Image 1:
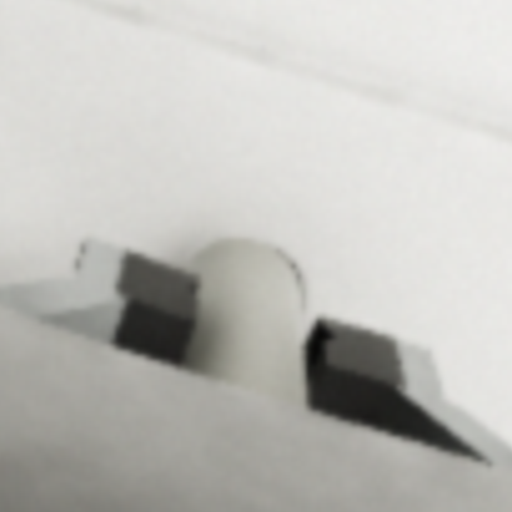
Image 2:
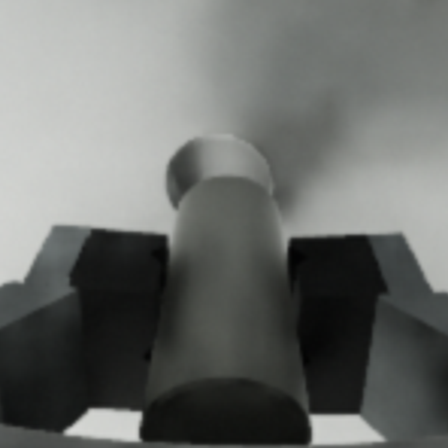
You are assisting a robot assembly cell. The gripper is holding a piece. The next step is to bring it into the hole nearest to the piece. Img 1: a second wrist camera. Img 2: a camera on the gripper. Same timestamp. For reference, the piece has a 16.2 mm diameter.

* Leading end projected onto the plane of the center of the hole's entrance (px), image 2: [231, 204]
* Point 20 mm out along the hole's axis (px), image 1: [250, 367]
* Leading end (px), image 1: [238, 293]
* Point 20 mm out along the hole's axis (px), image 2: [205, 237]
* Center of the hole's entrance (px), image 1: [242, 297]
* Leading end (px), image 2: [228, 221]
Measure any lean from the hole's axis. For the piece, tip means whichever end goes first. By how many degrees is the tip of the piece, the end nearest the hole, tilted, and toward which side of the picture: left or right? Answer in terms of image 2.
5° to the left
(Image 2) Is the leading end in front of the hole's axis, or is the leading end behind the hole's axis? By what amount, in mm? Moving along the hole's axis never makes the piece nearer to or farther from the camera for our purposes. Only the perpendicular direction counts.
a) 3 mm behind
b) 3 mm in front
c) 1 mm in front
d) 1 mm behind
a
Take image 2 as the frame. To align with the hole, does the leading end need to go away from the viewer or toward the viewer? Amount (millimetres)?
3 mm toward
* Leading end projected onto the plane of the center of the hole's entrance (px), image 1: [236, 272]
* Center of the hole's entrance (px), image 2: [218, 184]
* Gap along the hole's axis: 7 mm
